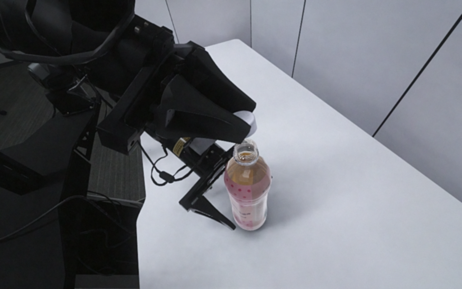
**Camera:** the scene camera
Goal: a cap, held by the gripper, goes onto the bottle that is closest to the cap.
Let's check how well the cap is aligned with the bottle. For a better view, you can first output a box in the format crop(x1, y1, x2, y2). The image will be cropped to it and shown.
crop(180, 80, 280, 180)
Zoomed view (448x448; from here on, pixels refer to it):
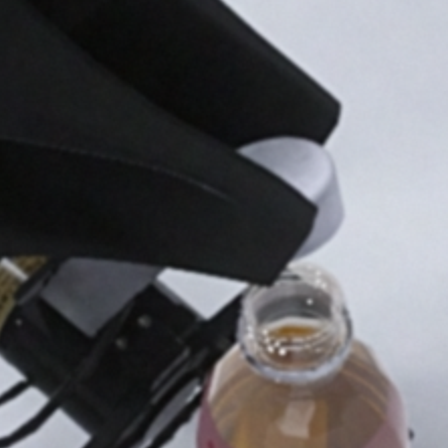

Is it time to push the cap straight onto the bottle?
Not yet. Tilt the cap's upper end 9.8° right and 6.7° to the near side, pivoting on its leading end. Move the cap 2.6 mm right and 1.8 mm to the near side. Then push it straight on.
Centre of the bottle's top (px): (294, 298)
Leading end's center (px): (278, 221)
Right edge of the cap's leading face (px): (344, 207)
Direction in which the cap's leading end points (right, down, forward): [0.27, 0.71, 0.65]
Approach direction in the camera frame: [0.10, 0.64, 0.76]
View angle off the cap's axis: 52.5°
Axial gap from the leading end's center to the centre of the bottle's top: 25.2 mm
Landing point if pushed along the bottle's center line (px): (283, 293)
